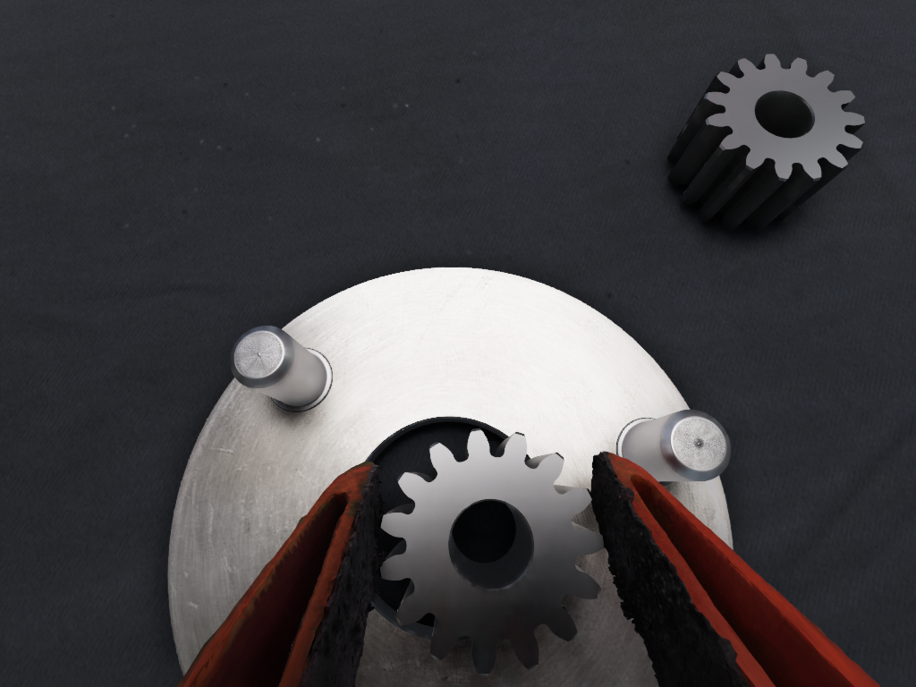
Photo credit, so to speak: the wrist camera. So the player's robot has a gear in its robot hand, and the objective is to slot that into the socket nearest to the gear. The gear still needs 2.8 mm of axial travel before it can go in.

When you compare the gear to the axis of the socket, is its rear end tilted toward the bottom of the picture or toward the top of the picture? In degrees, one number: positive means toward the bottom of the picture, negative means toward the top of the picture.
1

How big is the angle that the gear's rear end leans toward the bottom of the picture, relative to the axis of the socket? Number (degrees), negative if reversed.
1

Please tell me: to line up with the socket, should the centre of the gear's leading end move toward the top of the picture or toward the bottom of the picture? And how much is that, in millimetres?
1.3 mm up

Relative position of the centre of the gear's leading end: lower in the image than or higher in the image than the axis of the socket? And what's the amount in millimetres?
1.3 mm lower

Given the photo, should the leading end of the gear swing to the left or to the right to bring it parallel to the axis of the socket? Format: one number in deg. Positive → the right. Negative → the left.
1

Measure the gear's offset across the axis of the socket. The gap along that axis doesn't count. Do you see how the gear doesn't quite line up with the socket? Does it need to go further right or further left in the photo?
It needs to go further left.

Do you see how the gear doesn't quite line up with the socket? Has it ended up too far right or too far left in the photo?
It's ended up too far right.
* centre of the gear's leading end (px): (483, 528)
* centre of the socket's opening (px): (448, 521)
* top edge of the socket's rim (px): (448, 417)
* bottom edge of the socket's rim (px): (447, 639)
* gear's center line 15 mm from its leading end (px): (487, 536)
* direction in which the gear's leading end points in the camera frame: [0.00, 0.27, 0.96]
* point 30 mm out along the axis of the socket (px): (441, 534)
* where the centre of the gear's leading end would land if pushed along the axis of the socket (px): (483, 526)
